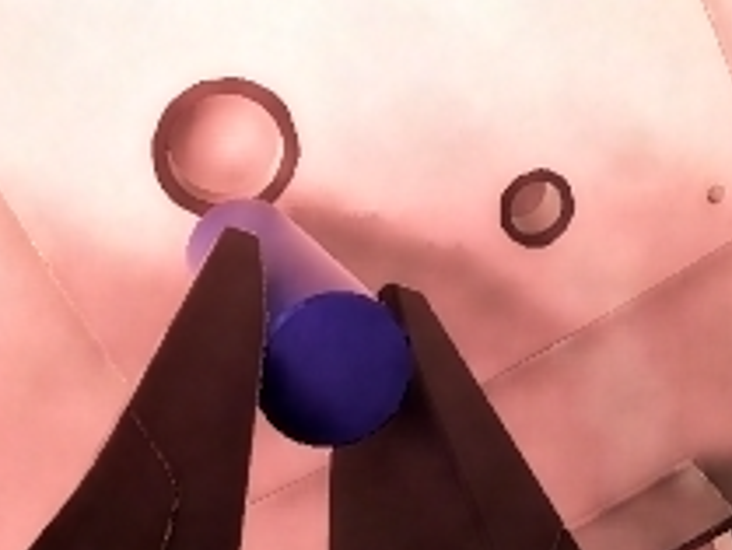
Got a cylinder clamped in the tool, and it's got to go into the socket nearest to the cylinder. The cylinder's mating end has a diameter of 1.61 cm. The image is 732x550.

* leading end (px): [242, 253]
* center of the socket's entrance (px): [225, 151]
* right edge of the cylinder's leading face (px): [298, 243]
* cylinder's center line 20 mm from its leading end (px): [272, 291]
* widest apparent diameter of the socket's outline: 116 px
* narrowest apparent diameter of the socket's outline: 110 px
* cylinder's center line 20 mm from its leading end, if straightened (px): [251, 311]
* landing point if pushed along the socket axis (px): [238, 223]
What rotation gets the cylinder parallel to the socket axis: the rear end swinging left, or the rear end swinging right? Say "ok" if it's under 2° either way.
left
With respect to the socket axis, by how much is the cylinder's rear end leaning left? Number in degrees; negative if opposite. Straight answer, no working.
-8
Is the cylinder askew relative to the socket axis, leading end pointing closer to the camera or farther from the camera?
farther
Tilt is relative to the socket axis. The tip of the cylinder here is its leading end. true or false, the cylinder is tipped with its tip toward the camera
false
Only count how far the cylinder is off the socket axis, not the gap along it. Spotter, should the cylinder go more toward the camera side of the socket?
Yes
